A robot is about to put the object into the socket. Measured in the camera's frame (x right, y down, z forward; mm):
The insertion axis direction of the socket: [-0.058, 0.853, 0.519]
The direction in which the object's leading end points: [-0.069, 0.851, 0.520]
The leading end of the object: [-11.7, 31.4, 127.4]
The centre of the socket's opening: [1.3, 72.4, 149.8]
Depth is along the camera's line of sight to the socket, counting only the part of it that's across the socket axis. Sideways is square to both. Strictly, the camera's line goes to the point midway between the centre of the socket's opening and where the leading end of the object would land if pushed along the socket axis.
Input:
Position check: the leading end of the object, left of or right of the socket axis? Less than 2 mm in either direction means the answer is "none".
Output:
Left

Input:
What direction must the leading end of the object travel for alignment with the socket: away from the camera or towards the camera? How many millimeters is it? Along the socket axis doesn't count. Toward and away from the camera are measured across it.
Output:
1.9 mm towards

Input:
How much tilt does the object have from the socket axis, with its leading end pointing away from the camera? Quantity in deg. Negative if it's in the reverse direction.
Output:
0

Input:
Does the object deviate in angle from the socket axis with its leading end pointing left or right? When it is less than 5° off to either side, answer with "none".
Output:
none
